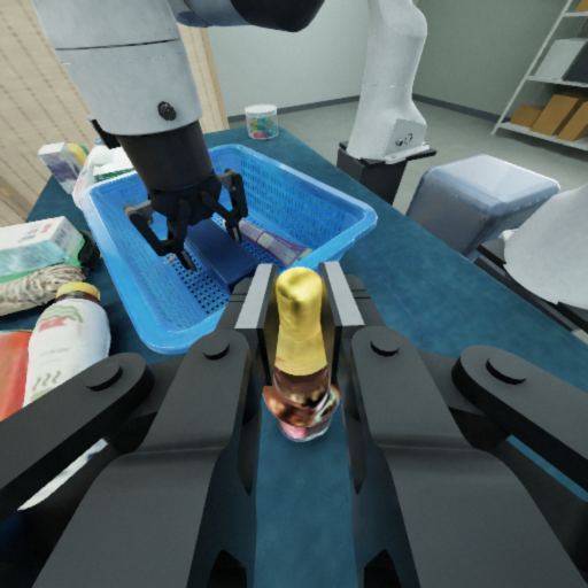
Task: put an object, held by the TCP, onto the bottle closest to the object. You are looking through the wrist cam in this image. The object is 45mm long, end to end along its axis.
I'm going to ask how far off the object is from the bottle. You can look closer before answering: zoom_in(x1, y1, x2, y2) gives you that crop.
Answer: zoom_in(200, 230, 390, 420)
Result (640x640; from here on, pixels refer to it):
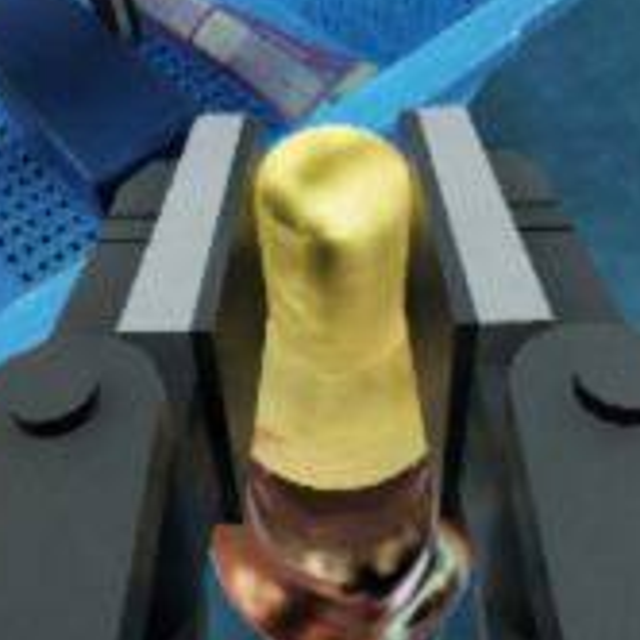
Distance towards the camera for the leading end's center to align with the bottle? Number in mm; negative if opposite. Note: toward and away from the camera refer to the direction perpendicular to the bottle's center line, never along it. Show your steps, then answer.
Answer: Leading end at (336, 372), bottle at (338, 434)
Gap along the axis ≈ 12.4 mm
Pushed straight on, it lands at (337, 405)
Its miss has a component of 29.4 px further from the camera
Scale that way ≈ 5.97 px/mm
Offset = 29.4 / 5.97 = 4.9 mm
Answer: +4.9
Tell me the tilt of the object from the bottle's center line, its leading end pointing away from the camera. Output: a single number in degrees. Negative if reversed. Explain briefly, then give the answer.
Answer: If it were straight, the object would be seen about 25° from end-on
It's seen about 25° from end-on
Its tail end leans 25 - 25 = 0°
Answer: 0
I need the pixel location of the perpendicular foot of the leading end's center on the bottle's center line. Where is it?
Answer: (337, 403)
